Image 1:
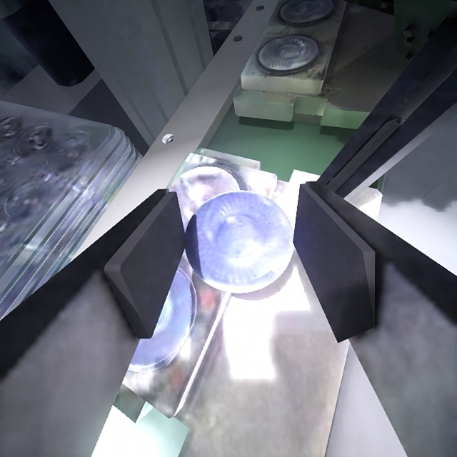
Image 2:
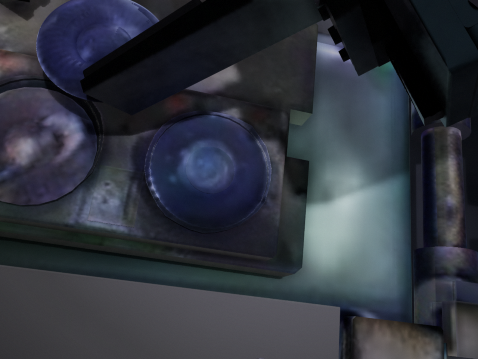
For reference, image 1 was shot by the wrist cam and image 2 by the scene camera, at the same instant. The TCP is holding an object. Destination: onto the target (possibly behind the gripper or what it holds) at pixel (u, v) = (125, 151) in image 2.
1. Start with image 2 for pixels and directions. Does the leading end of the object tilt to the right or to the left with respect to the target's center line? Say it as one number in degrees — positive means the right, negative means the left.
+2
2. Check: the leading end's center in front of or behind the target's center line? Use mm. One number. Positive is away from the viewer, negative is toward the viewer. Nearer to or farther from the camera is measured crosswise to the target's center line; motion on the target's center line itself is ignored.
+32.1
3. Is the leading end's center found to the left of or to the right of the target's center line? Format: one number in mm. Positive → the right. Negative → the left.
-5.7
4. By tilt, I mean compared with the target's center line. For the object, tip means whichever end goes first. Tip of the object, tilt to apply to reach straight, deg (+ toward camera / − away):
-5°
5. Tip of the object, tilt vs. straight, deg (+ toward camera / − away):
5°
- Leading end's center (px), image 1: (238, 236)
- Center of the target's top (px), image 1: (181, 250)
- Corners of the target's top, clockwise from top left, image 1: (187, 150), (278, 173), (171, 423), (66, 342)
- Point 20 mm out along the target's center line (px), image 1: (164, 237)
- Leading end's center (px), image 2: (105, 46)
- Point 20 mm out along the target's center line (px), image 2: (125, 130)
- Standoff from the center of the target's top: 19.4 mm
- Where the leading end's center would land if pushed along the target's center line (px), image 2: (107, 73)
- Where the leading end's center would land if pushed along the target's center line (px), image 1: (242, 249)
